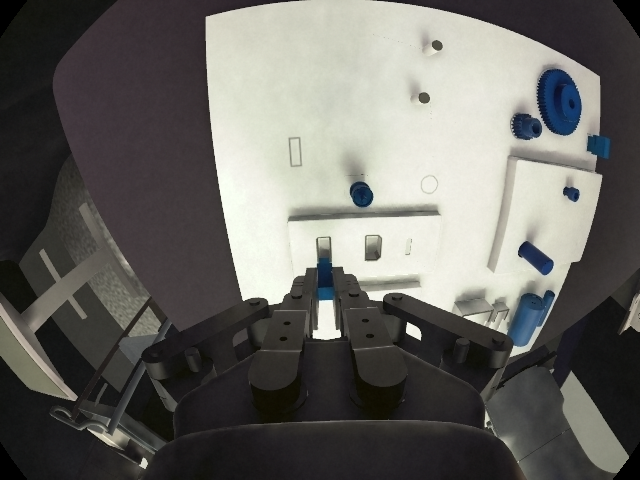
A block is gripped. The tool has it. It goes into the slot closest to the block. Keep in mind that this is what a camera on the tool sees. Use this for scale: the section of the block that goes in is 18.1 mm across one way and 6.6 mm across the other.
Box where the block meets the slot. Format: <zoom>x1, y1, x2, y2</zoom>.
<zoom>280, 220, 380, 320</zoom>
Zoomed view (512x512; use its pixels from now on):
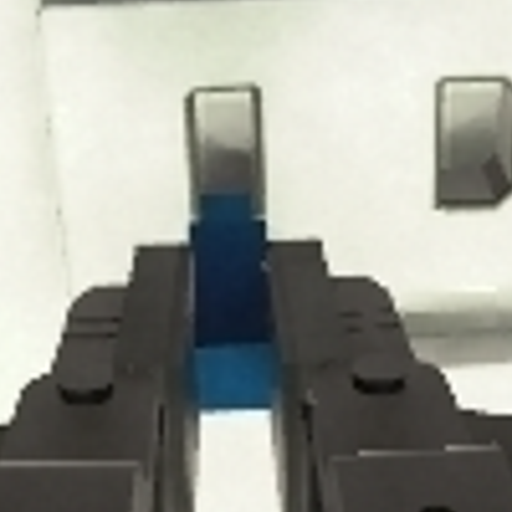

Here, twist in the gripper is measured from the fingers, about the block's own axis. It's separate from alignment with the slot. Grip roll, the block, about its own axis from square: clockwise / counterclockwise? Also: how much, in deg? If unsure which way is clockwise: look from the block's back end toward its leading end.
3 degrees counterclockwise

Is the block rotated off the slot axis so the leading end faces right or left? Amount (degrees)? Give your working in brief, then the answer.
Leading end at (231, 251)
20 mm back along its center line: (236, 346)
If it were straight, that would be at (235, 342)
The difference has a component of 0.7 px right
At about 8.69 px/mm, that's 0.7 / 8.69 = 0.1 mm
Its back end leans asin(0.1 / 20) = 0° that way
So: 0 degrees
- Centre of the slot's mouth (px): (226, 155)
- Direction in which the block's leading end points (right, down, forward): [-0.01, -0.45, 0.89]
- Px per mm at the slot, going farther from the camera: 6.1
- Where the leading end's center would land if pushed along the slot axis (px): (226, 155)
